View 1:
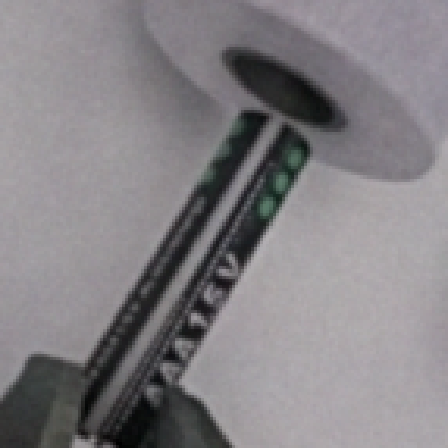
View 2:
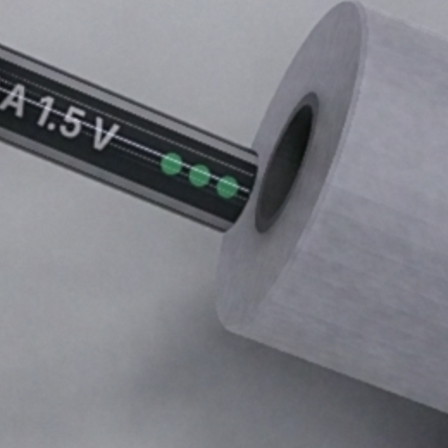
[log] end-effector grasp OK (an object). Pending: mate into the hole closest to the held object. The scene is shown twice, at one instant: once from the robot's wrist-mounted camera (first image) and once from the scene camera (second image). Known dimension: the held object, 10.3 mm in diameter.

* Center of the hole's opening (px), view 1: (283, 90)
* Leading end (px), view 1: (277, 130)
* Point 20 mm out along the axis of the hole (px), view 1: (196, 230)
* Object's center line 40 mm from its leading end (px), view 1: (107, 411)
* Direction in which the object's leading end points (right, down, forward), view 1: [0.48, -0.74, 0.46]
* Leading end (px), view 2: (242, 193)
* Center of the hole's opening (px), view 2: (286, 162)
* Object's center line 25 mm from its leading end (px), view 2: (44, 111)
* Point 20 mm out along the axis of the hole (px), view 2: (125, 99)
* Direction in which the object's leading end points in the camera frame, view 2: [0.90, 0.39, 0.22]
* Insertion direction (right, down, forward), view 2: [0.91, 0.36, 0.18]
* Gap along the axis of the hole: 0.0030 m
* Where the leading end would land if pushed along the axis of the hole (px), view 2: (265, 202)
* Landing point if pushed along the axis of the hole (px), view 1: (289, 110)
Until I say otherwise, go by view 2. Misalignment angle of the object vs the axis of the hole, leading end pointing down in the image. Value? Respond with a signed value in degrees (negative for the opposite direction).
1
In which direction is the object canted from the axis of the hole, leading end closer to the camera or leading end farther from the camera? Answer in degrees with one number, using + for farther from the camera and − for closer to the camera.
3
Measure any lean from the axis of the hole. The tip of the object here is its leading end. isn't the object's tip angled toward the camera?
no
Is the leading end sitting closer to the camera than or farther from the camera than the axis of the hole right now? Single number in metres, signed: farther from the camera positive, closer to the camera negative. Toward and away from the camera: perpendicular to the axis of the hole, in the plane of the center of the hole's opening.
0.0023
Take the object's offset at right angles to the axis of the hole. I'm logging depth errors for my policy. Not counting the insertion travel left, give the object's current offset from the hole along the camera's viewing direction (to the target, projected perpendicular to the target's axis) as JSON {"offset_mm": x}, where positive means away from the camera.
{"offset_mm": 2.3}
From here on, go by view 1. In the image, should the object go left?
Yes
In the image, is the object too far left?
No
